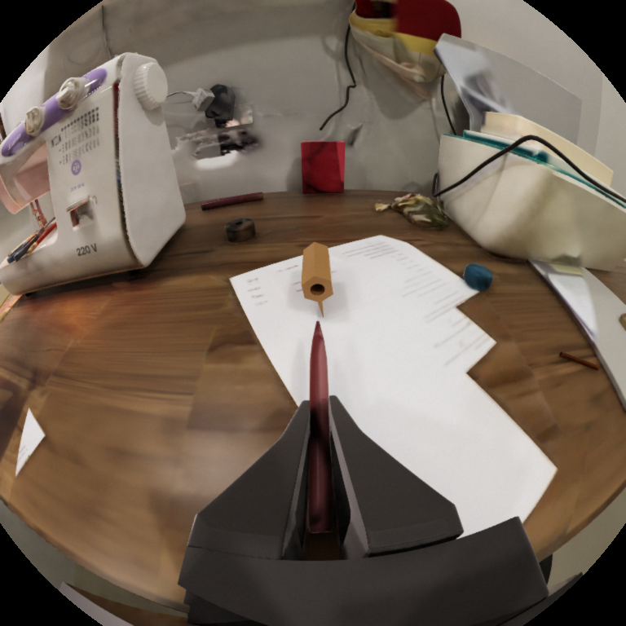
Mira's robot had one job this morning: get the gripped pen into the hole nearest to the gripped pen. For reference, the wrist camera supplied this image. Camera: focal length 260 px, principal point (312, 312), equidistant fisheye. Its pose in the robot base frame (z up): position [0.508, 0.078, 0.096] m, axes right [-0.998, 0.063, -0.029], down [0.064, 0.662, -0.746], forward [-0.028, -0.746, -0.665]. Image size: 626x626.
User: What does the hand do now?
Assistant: It's lined up and straight, so push it straight in.

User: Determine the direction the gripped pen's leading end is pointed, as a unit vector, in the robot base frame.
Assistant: [-0.06, -1.00, 0.01]

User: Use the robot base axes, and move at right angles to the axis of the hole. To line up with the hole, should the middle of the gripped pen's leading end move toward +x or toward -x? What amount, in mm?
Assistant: 0 mm

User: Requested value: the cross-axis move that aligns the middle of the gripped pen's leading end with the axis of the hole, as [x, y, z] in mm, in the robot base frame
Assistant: [-0.2, 0.0, -0.3]

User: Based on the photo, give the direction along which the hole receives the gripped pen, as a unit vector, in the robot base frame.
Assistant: [-0.06, -1.00, 0.00]

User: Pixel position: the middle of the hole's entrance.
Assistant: (317, 289)

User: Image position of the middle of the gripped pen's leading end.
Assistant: (317, 321)

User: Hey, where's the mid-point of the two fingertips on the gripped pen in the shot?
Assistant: (319, 408)

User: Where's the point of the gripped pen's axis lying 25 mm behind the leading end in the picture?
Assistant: (318, 353)

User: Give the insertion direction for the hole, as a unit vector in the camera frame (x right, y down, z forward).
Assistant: [0.00, -0.67, 0.75]

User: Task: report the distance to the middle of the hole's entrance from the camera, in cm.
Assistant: 18.4 cm

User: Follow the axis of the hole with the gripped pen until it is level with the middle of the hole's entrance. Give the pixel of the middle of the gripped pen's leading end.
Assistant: (317, 289)

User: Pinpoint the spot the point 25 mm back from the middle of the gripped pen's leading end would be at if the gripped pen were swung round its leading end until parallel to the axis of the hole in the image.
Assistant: (318, 353)

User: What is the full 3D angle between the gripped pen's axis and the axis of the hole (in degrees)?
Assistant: 0

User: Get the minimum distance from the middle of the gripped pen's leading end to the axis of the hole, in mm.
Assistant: 0
